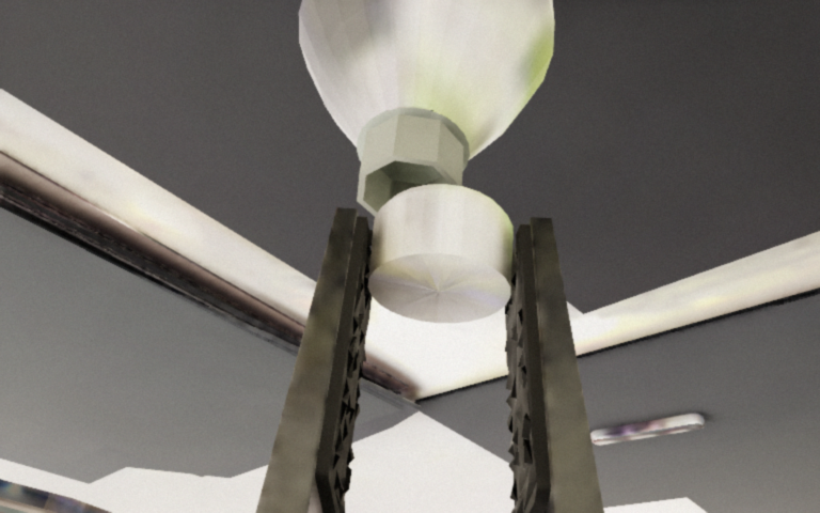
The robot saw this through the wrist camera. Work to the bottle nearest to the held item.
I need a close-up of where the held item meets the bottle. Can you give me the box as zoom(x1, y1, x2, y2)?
zoom(310, 50, 600, 340)
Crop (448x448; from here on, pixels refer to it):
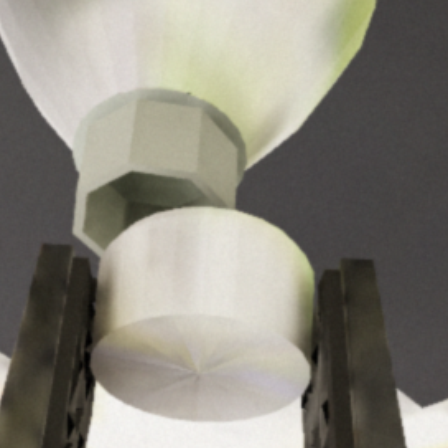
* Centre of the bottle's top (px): [152, 222]
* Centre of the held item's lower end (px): [206, 267]
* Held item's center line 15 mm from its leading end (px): [199, 363]
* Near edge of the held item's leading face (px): [214, 202]
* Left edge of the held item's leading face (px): [103, 258]
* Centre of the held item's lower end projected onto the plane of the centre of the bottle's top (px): [208, 226]

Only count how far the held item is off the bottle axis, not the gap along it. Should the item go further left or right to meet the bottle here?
left

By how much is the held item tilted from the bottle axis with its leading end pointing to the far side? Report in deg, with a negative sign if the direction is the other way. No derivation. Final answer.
-5

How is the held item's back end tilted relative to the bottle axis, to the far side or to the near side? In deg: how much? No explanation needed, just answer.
Far side, 5 degrees
